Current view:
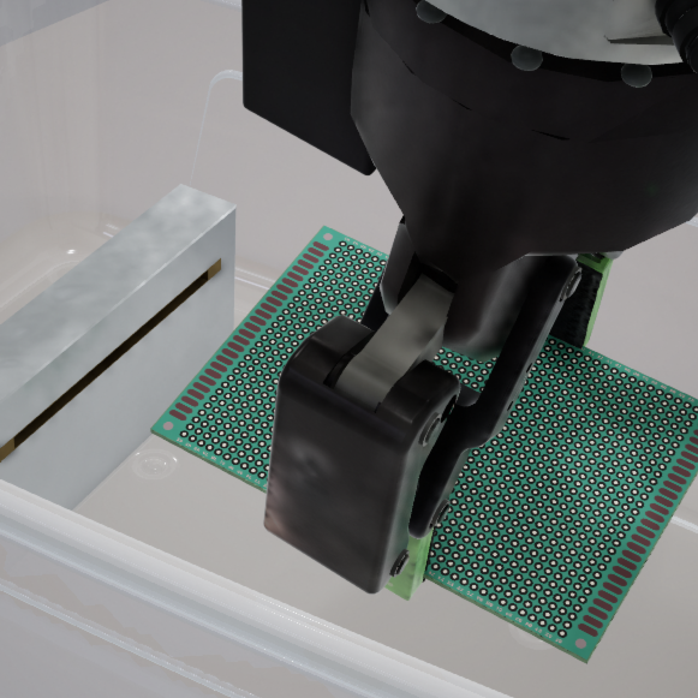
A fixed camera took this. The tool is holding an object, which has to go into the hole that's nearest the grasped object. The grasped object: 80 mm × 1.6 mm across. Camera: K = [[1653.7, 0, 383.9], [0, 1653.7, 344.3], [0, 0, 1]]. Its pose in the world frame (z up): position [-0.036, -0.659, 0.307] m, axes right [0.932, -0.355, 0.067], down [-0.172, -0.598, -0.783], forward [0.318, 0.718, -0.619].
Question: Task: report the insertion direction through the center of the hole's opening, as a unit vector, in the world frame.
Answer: [-0.65, 0.76, 0.00]

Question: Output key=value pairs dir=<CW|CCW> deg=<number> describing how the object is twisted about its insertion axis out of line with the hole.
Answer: dir=CCW deg=13

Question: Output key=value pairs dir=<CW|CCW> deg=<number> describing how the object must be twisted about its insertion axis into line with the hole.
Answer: dir=CW deg=13
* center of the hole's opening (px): (117, 353)

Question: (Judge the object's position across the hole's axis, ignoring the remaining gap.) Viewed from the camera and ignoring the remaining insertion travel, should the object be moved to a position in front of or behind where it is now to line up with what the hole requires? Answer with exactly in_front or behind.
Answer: in_front

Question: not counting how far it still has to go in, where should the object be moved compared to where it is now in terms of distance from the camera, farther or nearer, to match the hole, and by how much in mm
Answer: nearer, 17 mm
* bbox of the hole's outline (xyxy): [13, 269, 208, 448]

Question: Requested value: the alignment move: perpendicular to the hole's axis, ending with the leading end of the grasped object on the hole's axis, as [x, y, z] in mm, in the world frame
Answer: [-19.5, -16.5, -1.9]
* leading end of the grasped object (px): (241, 323)
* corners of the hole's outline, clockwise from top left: (13, 437), (208, 269), (208, 280), (14, 448)
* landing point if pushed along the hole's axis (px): (175, 296)

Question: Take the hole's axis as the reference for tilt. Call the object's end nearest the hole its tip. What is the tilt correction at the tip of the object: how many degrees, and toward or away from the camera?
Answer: 3° away from the camera

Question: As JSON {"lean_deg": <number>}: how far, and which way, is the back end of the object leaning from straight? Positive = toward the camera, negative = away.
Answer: {"lean_deg": -3}

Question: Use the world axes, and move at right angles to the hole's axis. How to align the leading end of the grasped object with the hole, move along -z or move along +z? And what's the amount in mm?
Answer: 2 mm -z
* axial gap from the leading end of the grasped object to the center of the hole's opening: 21 mm
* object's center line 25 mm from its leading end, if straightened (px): (324, 357)
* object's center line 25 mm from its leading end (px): (322, 364)
